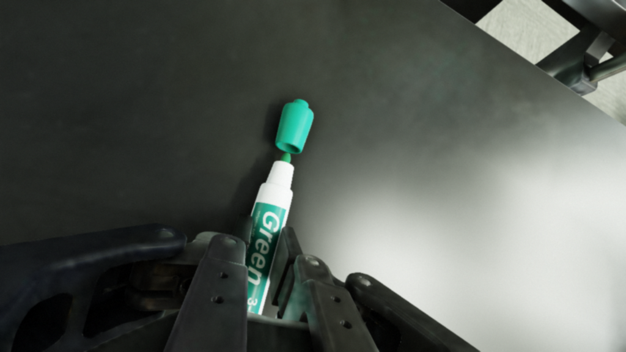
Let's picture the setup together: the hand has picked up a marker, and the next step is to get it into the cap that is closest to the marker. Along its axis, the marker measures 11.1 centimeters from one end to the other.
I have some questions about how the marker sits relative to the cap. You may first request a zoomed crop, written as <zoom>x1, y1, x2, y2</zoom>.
<zoom>230, 100, 340, 210</zoom>
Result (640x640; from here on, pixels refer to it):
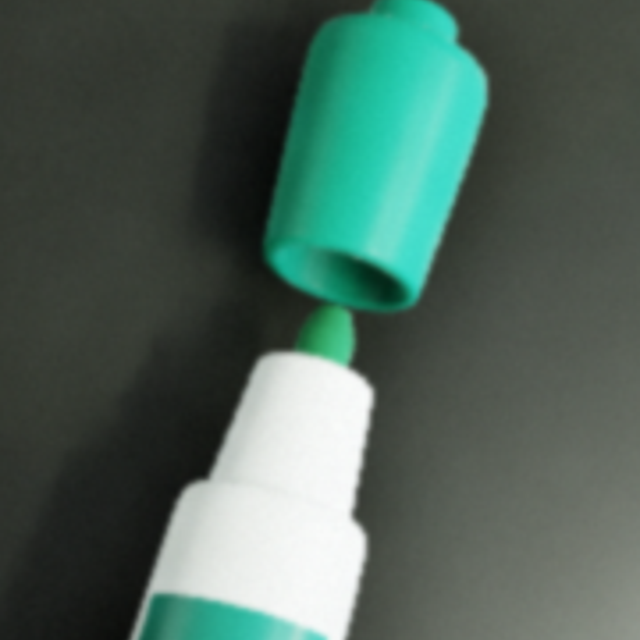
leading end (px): (335, 309)
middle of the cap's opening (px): (340, 277)
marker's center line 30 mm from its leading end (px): (248, 611)
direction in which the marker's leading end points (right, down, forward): [0.22, -0.91, 0.34]
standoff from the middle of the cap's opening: 4.1 mm
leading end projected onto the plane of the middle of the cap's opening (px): (347, 271)

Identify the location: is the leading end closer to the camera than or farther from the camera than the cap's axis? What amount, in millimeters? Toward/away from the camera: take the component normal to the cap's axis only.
closer, 2.4 mm

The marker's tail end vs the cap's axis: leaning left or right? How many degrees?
right, 1°

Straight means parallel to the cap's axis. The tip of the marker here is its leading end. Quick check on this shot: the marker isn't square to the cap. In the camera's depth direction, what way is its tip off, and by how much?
Away from the camera, 5°

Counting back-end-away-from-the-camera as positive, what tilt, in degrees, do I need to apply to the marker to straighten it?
5 degrees
